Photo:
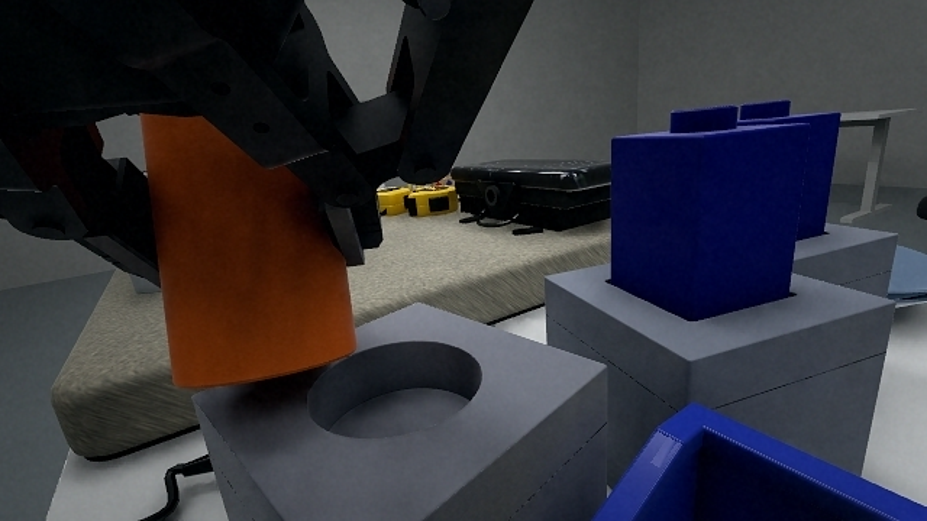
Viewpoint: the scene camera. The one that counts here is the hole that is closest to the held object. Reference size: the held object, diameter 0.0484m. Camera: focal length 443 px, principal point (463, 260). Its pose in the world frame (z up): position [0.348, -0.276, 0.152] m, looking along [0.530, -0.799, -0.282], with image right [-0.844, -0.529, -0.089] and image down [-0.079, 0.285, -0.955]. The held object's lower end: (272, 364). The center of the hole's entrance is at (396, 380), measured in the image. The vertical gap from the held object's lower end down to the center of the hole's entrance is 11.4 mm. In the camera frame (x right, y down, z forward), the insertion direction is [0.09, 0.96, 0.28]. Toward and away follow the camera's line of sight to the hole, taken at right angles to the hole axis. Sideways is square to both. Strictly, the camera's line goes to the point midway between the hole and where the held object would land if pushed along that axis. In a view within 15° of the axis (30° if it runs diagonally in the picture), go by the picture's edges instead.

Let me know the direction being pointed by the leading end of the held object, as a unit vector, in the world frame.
[-0.20, 0.23, -0.95]
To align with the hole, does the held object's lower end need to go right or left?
right
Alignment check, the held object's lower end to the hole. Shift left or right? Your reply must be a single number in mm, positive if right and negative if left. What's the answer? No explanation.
+33.5
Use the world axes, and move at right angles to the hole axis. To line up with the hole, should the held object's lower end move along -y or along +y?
-y
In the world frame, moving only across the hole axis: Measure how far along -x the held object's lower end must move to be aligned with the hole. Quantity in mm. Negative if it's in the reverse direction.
+26.1
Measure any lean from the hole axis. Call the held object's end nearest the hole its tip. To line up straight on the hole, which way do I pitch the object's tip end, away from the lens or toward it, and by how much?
Away from the lens, 17°
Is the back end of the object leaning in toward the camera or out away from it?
away
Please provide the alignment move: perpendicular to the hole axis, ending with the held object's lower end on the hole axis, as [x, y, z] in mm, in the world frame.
[-26.1, -22.2, 0.0]
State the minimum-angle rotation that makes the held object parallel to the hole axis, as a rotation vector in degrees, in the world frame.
[-13, -12, 0]
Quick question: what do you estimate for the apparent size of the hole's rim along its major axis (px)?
178
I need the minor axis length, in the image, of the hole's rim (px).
91
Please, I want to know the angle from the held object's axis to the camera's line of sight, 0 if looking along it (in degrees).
82
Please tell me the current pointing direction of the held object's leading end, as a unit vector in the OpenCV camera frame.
[0.14, 0.99, -0.02]
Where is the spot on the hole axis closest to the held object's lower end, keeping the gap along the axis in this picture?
(391, 346)
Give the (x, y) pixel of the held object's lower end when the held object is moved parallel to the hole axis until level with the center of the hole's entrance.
(280, 398)
